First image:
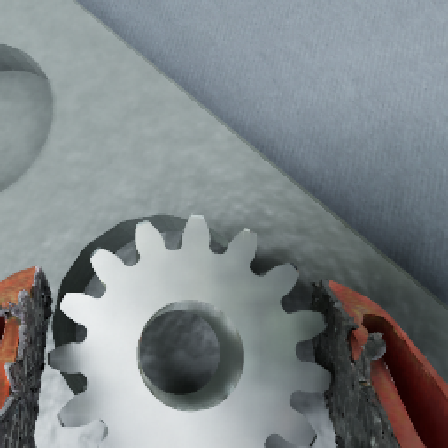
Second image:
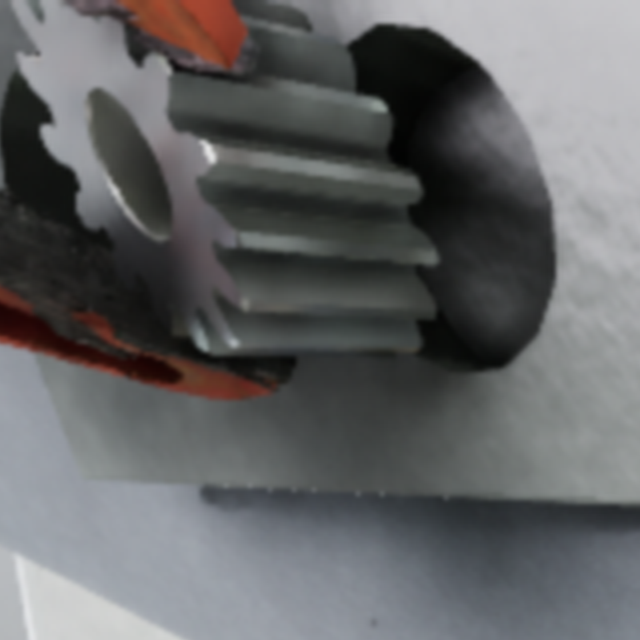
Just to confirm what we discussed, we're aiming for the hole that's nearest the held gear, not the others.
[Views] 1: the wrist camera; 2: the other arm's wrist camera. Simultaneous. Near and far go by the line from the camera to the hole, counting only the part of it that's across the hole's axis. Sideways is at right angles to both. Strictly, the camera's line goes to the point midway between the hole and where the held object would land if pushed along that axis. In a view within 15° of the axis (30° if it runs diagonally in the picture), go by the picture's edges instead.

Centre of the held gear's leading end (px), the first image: (179, 351)
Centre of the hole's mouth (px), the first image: (155, 320)
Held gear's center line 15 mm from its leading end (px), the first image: (185, 353)
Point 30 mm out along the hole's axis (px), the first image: (115, 301)
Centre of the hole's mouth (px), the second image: (433, 209)
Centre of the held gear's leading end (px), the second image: (341, 195)
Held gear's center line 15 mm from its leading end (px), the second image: (222, 179)
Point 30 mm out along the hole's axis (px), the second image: (215, 137)
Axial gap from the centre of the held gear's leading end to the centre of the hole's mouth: 0.72 cm
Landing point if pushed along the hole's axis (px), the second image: (388, 209)
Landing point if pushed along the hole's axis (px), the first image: (185, 353)
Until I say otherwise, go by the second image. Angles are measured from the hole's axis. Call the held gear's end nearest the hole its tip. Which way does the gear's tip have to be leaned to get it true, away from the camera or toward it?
Away
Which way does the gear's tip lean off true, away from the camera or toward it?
Toward
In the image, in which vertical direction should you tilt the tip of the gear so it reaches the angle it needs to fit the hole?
Down
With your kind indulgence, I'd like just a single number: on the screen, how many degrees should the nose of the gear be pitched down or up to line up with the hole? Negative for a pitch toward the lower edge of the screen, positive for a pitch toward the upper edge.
-10°
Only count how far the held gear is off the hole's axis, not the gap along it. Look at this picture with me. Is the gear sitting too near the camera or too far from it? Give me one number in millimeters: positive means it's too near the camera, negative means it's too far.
-8.8 mm
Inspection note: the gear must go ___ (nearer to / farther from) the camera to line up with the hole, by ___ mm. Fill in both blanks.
Nearer to, 8.8 mm
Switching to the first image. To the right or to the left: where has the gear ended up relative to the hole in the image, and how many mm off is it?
To the right, 6.1 mm
